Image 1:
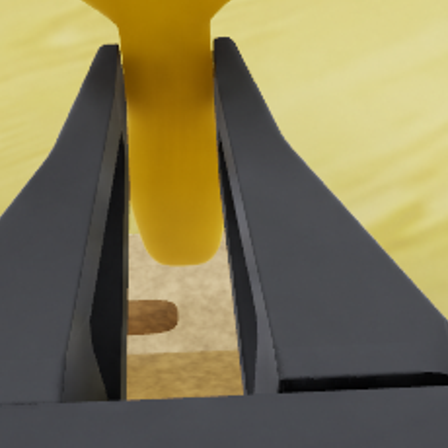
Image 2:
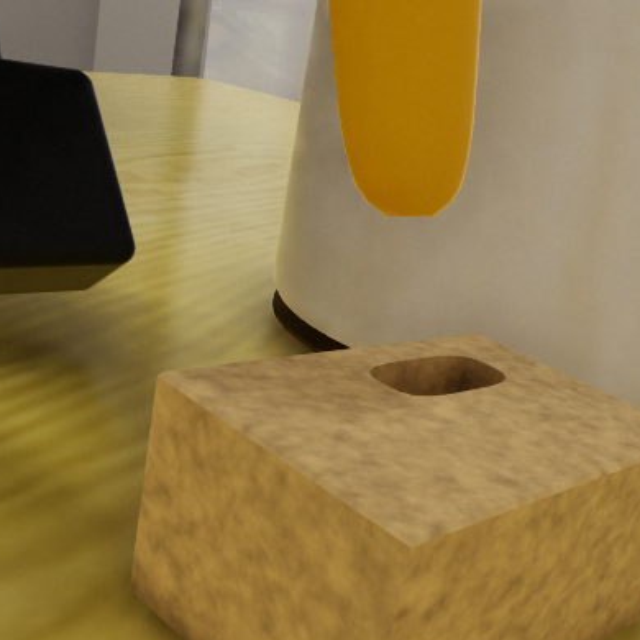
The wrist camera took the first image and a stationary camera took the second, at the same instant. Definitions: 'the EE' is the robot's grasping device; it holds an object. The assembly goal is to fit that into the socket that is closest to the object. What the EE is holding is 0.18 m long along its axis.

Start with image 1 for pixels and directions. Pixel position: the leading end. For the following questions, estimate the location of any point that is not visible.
[183, 257]
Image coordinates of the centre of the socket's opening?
[137, 317]
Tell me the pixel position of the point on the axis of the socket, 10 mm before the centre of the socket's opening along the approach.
[134, 295]
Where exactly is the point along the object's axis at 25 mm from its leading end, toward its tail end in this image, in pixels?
[180, 214]
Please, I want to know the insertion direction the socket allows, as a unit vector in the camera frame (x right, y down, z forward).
[0.07, 0.66, 0.75]
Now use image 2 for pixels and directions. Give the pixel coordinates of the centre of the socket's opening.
[440, 374]
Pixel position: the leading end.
[409, 216]
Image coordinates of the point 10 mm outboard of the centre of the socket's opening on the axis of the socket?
[455, 307]
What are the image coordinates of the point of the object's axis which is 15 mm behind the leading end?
[408, 90]
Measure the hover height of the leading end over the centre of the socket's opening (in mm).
23.2
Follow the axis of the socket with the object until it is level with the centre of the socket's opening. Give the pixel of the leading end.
[374, 389]
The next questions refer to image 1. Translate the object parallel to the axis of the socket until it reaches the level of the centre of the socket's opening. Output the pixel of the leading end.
[188, 311]
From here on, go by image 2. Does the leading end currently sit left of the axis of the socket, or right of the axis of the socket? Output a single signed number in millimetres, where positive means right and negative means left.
-8.3
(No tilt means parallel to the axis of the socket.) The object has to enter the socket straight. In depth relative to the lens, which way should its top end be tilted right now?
Toward the lens
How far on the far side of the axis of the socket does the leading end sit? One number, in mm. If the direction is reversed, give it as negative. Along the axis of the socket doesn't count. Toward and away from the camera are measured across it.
-11.3
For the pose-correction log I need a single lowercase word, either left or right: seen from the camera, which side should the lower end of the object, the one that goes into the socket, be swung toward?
left
